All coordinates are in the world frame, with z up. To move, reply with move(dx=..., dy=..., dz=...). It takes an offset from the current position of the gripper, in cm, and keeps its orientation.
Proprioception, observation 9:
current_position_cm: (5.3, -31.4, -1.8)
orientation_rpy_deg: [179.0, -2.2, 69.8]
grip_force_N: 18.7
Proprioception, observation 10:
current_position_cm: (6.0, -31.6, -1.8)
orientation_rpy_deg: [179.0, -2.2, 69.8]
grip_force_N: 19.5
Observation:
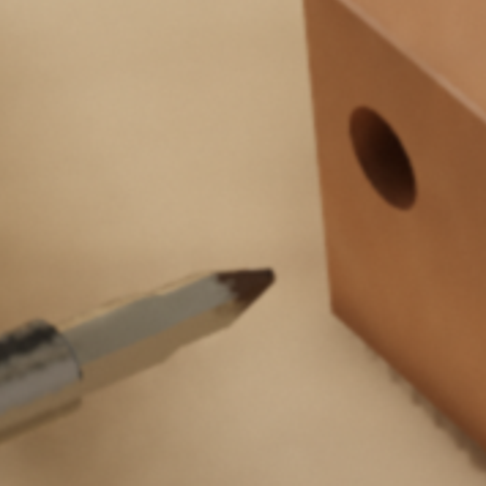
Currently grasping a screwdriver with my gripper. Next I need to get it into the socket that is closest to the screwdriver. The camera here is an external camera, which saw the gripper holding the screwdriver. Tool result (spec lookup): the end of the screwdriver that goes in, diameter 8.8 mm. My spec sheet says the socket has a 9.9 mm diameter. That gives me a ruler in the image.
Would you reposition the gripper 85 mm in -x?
move(dx=-8.5, dy=0.0, dz=0.0)
